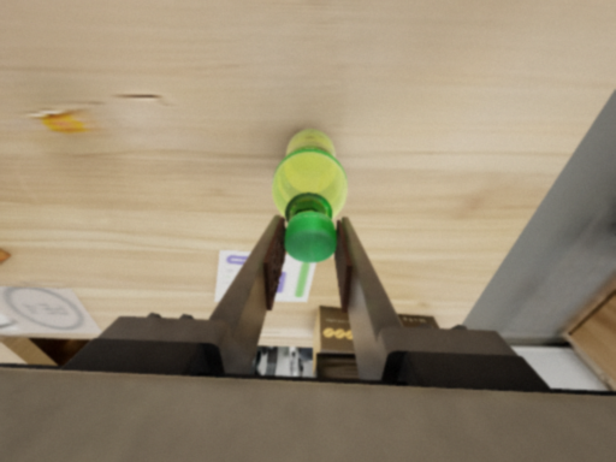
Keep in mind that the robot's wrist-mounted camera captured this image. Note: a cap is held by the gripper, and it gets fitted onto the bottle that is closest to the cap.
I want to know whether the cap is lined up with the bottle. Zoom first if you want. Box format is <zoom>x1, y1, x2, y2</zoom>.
<zoom>220, 150, 350, 280</zoom>
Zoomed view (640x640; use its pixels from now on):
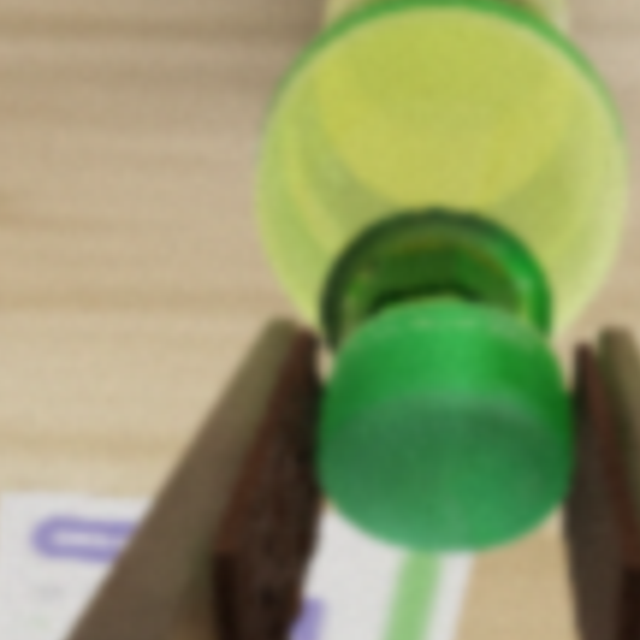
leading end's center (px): x=446, y=389
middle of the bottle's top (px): x=434, y=367
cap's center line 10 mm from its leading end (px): x=445, y=449
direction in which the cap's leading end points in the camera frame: [0.03, -0.71, 0.70]
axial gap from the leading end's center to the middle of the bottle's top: 5.5 mm
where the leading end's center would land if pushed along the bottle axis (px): x=446, y=367
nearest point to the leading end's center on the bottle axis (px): x=433, y=390
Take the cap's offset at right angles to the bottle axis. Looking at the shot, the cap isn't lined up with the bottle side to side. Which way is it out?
Right
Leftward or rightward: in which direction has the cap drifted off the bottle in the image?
Rightward
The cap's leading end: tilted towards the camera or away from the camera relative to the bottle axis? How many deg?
13° towards
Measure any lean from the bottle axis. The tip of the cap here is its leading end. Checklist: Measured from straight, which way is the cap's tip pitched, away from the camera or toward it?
The tip is pitched 13° toward the camera.
